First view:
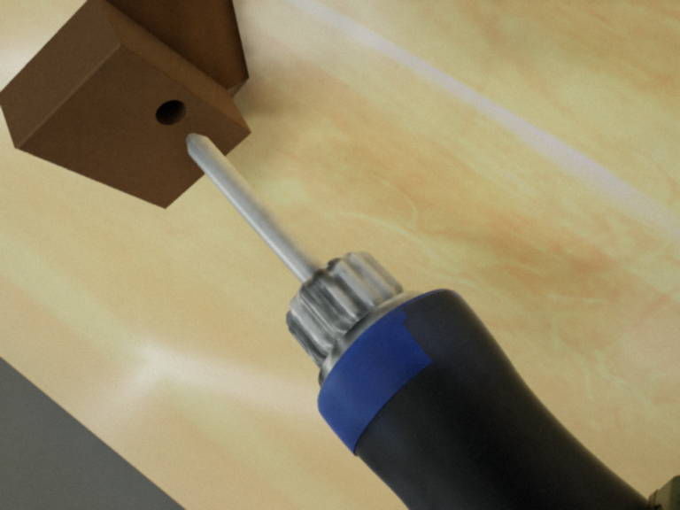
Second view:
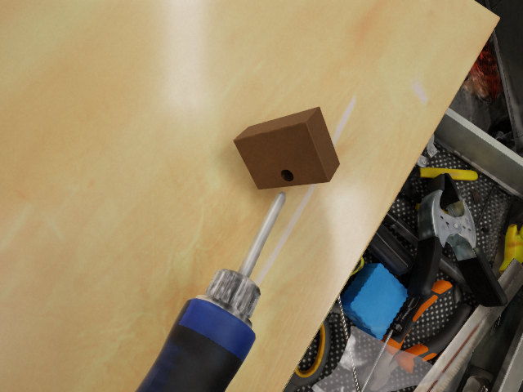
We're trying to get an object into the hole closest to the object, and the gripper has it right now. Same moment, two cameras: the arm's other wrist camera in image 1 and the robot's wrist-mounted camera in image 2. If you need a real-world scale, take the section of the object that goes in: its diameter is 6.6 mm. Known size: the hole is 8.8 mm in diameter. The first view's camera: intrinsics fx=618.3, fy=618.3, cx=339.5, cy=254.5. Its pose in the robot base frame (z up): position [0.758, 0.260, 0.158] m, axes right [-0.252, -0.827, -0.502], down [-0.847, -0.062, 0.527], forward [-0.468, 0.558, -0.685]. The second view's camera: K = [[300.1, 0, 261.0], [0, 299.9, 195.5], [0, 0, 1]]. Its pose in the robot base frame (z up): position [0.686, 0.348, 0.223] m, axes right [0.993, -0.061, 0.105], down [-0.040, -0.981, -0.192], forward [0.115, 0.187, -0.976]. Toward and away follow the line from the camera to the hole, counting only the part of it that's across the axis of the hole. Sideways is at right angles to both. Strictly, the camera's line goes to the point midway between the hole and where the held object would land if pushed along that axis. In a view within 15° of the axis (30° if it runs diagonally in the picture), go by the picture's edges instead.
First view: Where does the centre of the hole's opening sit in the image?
(171, 112)

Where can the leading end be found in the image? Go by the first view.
(191, 137)

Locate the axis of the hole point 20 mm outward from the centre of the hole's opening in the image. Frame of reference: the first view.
(197, 165)

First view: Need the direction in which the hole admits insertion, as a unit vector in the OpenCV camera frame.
[-0.46, -0.77, 0.44]

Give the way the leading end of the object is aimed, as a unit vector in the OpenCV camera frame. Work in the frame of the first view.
[-0.60, -0.67, 0.44]

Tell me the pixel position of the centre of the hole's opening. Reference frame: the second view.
(287, 175)

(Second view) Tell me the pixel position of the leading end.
(283, 193)

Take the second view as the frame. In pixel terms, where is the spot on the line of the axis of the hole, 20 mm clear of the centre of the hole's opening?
(272, 194)

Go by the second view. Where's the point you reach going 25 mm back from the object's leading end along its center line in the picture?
(265, 226)

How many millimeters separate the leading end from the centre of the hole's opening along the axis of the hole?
14.6 mm

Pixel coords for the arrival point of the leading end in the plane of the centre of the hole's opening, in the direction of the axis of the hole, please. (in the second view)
(293, 179)

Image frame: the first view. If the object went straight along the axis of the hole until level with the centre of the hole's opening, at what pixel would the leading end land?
(171, 99)

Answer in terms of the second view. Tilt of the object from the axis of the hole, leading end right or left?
Left

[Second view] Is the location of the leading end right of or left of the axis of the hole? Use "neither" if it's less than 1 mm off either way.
Right

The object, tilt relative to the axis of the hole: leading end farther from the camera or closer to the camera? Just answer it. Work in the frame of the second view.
Closer

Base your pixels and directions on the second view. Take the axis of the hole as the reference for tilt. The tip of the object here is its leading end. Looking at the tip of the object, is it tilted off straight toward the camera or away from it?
Toward
